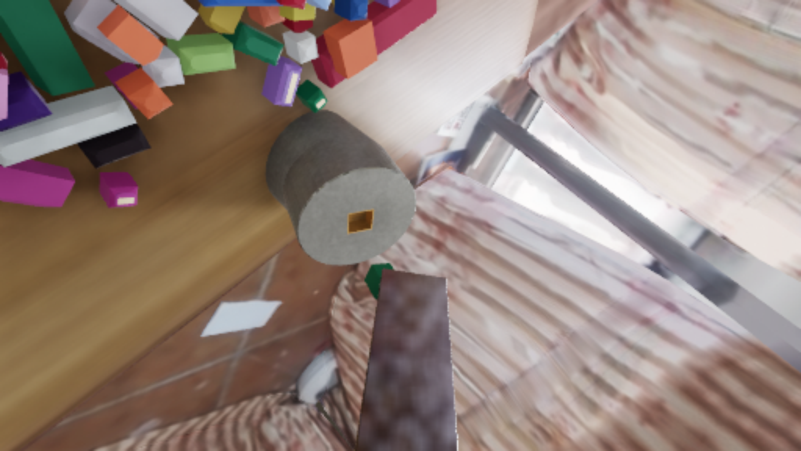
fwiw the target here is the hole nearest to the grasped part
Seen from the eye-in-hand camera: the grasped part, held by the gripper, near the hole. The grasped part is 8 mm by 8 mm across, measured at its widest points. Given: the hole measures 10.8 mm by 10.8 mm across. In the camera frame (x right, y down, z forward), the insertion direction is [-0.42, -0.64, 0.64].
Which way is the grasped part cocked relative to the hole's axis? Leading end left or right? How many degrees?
Hard to tell from this view: probably between 11° left and 17° right. I'd look again from closer, or from another side.

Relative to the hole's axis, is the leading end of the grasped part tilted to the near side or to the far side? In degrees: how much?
Can't tell exactly from this view: probably between 21° to the near side and 7° to the far side. I'd look again from closer, or from another side.

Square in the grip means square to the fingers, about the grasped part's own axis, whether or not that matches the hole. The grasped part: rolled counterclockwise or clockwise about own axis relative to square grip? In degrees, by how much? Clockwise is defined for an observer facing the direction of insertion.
Unclear from this view: probably between 37° clockwise and 8° clockwise. A closer look or another angle would help.

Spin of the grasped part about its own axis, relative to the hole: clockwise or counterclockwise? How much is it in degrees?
Hard to tell from this view: somewhere between 24° clockwise and 6° counterclockwise. A closer look or another angle would help.

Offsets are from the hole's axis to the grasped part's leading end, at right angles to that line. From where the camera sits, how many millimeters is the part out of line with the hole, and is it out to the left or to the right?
3 mm, to the left

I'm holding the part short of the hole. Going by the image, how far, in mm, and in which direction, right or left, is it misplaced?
3 mm, left

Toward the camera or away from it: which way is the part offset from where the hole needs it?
Toward

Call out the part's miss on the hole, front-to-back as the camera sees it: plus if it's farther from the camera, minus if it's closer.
-6 mm
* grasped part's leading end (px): (377, 271)
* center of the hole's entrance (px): (360, 221)
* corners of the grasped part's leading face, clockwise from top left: (371, 264), (390, 263), (382, 278), (364, 280)
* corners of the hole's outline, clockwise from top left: (349, 214), (373, 210), (371, 228), (348, 233)
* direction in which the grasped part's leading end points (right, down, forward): [-0.47, -0.61, 0.64]
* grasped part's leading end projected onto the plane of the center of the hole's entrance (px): (348, 216)
